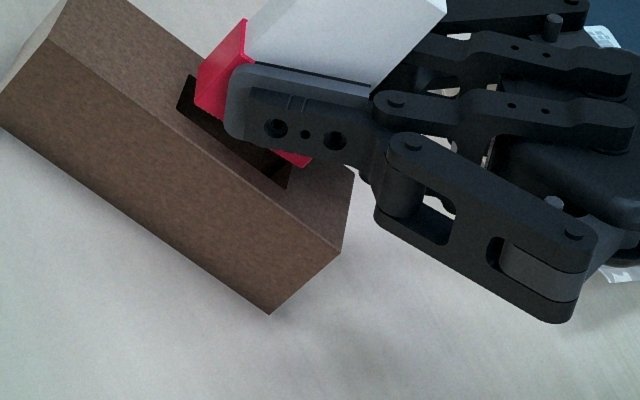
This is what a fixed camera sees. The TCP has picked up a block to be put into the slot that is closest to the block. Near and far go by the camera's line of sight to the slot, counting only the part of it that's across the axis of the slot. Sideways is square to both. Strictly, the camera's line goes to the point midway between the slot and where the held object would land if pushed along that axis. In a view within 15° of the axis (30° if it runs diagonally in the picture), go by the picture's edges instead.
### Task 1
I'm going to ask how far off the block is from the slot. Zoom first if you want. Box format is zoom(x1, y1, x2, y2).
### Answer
zoom(130, 0, 410, 280)
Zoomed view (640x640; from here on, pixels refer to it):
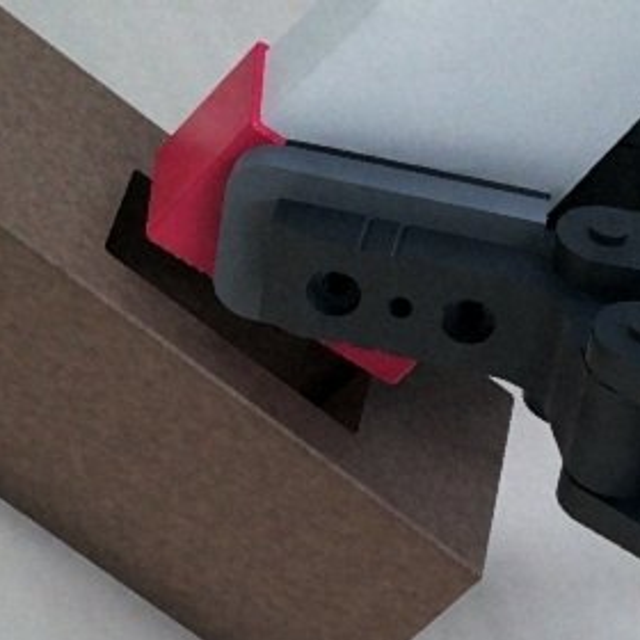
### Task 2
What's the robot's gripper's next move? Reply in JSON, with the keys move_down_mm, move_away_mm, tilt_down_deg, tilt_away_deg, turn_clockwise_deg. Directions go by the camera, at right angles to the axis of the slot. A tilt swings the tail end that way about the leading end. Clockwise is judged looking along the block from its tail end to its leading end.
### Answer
{"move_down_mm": 0.2, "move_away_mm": -0.2, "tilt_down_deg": 1, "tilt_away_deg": 0, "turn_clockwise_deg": 9}
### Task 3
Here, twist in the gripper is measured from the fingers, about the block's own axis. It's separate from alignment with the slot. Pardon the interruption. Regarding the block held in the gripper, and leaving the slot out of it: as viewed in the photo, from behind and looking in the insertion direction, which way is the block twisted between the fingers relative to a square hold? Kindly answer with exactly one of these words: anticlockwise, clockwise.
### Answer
anticlockwise
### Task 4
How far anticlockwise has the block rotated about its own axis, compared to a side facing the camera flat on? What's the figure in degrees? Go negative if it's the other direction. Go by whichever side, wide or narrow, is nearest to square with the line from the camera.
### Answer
24.1
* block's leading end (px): [274, 269]
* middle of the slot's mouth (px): [245, 301]
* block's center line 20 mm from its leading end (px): [372, 169]
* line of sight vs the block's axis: 58.4°
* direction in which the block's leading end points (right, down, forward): [-0.62, 0.58, 0.53]
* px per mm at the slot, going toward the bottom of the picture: 8.0
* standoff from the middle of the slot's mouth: 6.3 mm
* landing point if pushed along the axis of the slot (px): [244, 299]
